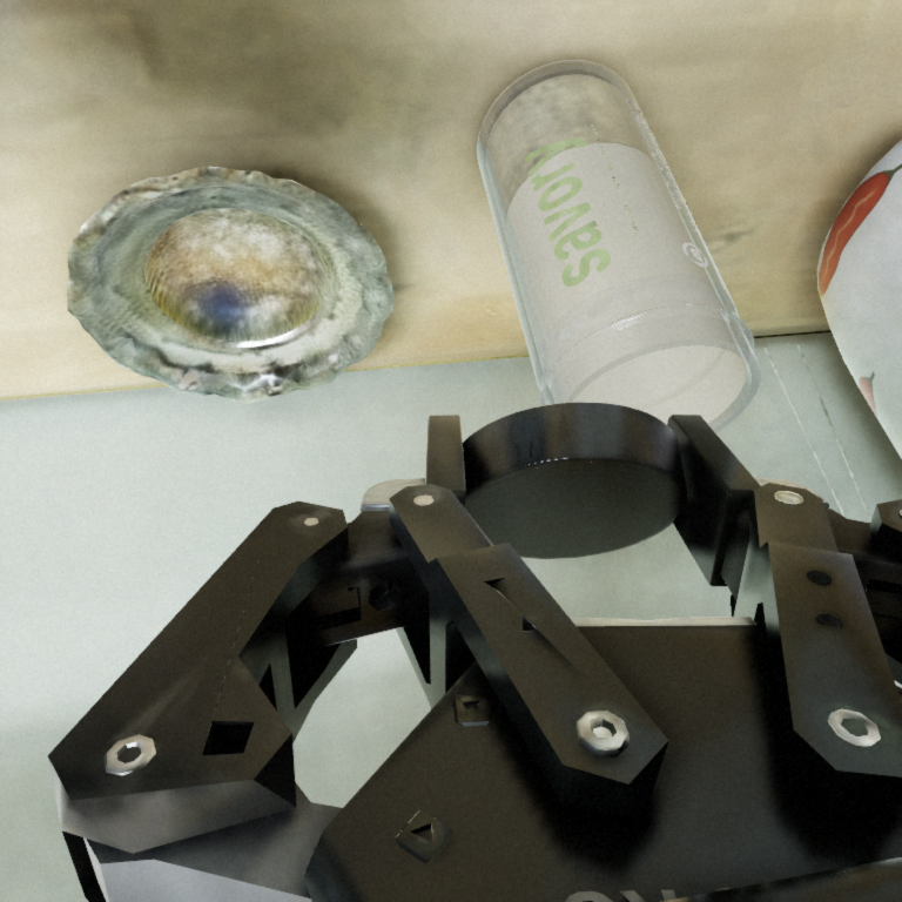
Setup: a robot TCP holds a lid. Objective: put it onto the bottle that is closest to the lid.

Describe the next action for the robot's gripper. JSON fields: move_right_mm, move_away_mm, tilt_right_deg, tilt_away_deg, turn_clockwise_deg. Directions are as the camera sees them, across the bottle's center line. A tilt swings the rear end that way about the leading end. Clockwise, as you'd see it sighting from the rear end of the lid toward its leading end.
{"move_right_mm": 22.9, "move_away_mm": -2.7, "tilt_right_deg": 7, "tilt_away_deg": 1, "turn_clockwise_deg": 0}
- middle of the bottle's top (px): [655, 408]
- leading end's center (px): [562, 464]
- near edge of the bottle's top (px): [643, 347]
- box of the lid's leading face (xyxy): [451, 401, 678, 513]
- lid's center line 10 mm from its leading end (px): [567, 504]
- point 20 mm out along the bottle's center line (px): [684, 486]
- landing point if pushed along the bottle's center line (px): [557, 445]
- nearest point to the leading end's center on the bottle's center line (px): [662, 428]
